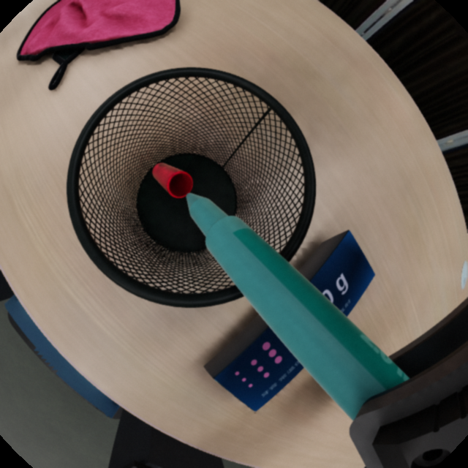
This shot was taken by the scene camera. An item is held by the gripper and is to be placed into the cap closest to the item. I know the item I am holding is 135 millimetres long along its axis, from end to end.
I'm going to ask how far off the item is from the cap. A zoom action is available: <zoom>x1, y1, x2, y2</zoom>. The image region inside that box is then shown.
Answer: <zoom>130, 150, 230, 250</zoom>
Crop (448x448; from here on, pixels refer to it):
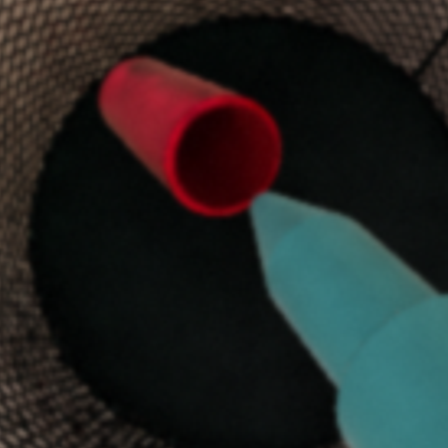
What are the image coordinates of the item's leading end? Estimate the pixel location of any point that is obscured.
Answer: [262, 204]
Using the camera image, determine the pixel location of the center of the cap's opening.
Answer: [225, 157]
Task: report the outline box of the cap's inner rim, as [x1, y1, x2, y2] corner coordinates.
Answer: [175, 106, 273, 207]
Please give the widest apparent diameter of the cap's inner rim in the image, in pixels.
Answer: 106 px
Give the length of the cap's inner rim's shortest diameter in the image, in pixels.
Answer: 94 px
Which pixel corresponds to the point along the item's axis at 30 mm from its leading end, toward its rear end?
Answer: [393, 347]
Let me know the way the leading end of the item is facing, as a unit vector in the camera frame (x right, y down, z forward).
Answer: [-0.52, -0.53, 0.66]
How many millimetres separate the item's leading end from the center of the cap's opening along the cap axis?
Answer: 24 mm
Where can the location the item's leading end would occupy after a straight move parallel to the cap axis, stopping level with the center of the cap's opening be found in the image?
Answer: [192, 152]
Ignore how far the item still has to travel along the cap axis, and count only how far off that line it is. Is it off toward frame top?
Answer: Yes
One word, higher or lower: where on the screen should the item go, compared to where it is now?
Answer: lower
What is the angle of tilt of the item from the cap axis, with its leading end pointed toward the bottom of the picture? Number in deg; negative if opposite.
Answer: -6
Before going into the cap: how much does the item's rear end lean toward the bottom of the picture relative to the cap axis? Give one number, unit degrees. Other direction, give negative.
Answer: 6
